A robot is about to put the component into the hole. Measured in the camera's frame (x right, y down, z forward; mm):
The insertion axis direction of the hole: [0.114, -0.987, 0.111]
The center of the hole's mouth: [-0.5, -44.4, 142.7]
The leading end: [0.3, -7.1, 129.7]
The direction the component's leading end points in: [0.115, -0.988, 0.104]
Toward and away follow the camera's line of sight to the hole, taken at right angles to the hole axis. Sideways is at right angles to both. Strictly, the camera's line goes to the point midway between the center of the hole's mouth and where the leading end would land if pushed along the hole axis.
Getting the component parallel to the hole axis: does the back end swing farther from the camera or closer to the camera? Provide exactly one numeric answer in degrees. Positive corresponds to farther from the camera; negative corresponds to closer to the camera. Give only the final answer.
0
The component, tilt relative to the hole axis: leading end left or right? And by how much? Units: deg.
0°
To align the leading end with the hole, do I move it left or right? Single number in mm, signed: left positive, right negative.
4.8
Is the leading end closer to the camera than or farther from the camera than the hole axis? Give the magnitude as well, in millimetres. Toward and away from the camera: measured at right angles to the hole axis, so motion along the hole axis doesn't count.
8.9 mm closer
